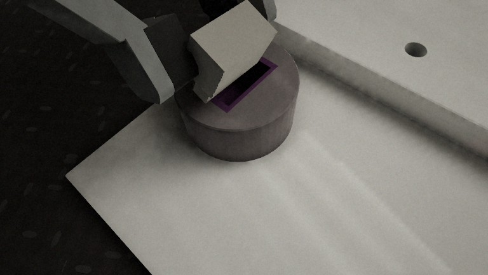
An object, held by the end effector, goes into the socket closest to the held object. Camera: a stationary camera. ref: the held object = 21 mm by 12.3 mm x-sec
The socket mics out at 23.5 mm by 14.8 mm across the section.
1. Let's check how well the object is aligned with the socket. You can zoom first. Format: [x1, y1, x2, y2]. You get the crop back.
[80, 0, 310, 230]
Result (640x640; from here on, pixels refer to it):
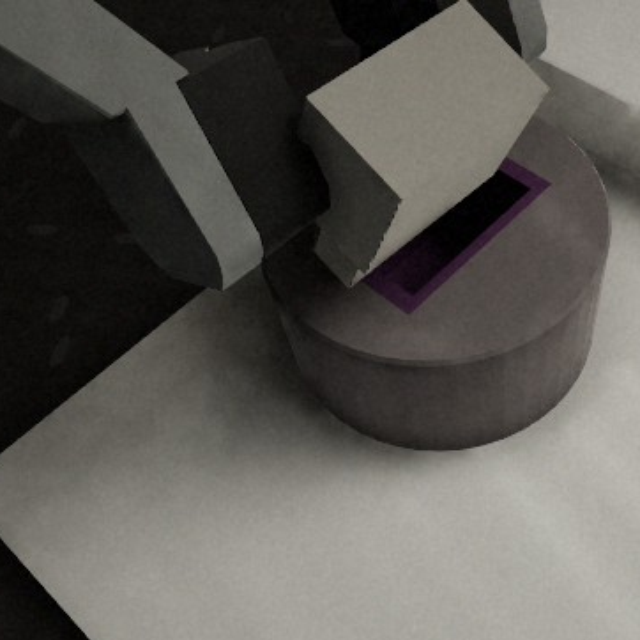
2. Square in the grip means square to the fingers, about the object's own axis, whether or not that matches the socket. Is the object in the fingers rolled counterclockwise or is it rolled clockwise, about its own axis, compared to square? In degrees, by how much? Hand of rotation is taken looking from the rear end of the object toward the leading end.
0 degrees
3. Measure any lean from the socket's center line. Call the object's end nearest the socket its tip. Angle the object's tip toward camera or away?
toward
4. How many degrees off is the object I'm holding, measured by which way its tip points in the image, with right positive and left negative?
-18°
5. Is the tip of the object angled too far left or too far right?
Too far left
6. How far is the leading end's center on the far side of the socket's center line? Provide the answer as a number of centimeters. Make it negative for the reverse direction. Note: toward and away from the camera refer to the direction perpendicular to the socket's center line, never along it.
-0.74
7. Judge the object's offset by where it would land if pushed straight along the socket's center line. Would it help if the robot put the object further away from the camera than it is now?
Yes
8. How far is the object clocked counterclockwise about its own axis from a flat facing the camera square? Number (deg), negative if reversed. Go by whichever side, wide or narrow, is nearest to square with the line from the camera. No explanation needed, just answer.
-25
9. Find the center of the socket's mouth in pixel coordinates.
(432, 213)
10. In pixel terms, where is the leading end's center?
(374, 225)
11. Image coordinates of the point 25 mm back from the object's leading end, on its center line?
(432, 98)
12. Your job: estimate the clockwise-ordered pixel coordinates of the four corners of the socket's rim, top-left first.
(331, 238), (450, 140), (531, 188), (413, 296)
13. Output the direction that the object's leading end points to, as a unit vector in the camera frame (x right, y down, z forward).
[-0.31, 0.30, 0.90]
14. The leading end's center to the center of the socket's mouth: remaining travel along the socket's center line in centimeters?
0.71 cm
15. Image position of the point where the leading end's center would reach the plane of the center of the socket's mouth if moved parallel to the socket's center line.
(382, 263)
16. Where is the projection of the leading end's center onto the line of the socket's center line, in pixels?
(429, 174)
